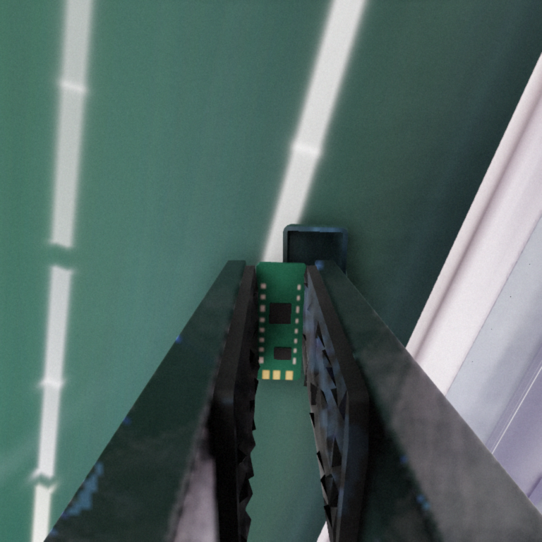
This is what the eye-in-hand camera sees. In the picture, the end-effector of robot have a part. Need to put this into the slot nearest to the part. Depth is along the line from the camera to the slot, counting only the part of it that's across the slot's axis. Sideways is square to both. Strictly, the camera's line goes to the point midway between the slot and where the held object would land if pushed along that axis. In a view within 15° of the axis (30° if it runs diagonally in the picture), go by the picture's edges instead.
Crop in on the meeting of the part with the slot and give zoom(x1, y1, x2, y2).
zoom(150, 160, 400, 410)
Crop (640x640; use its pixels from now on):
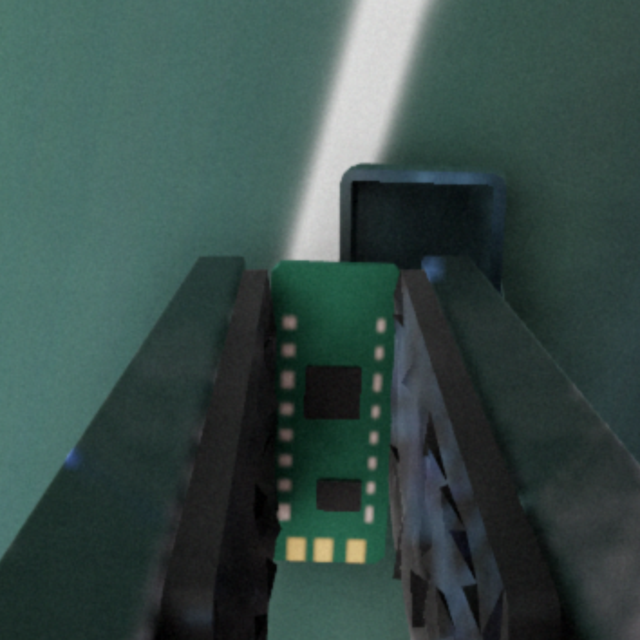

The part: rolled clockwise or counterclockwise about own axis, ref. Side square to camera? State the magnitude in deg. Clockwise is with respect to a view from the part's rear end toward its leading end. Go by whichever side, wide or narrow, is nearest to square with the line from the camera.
clockwise, 5°

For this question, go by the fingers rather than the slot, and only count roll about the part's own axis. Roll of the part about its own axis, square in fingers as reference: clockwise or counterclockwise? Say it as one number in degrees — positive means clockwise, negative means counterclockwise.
2

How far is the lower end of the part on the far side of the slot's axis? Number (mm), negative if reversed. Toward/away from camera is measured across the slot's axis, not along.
6

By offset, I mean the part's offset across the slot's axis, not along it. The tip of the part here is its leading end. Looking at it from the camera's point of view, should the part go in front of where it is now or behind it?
front
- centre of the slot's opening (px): (416, 343)
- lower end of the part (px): (330, 415)
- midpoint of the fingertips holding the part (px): (333, 395)
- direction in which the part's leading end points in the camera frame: [0.00, -0.30, 0.95]
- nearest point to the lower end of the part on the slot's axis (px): (404, 378)
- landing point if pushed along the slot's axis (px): (349, 377)
